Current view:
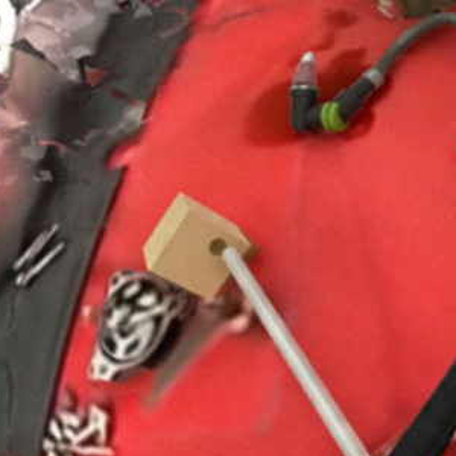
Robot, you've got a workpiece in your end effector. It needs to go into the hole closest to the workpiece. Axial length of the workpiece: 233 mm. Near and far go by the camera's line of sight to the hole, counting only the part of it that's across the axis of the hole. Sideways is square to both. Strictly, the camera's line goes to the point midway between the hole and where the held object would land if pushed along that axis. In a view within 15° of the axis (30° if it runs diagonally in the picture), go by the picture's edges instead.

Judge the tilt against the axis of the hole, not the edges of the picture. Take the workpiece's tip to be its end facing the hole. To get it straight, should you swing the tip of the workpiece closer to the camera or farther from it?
farther
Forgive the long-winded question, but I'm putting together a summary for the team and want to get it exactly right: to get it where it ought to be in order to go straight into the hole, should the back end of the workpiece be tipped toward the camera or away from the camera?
Toward
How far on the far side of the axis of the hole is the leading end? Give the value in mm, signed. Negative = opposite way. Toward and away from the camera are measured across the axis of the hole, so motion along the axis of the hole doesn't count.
0
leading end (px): (228, 252)
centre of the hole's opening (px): (217, 246)
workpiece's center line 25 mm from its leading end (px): (251, 288)
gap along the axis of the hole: 10 mm
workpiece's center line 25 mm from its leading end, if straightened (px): (243, 277)
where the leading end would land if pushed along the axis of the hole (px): (223, 243)
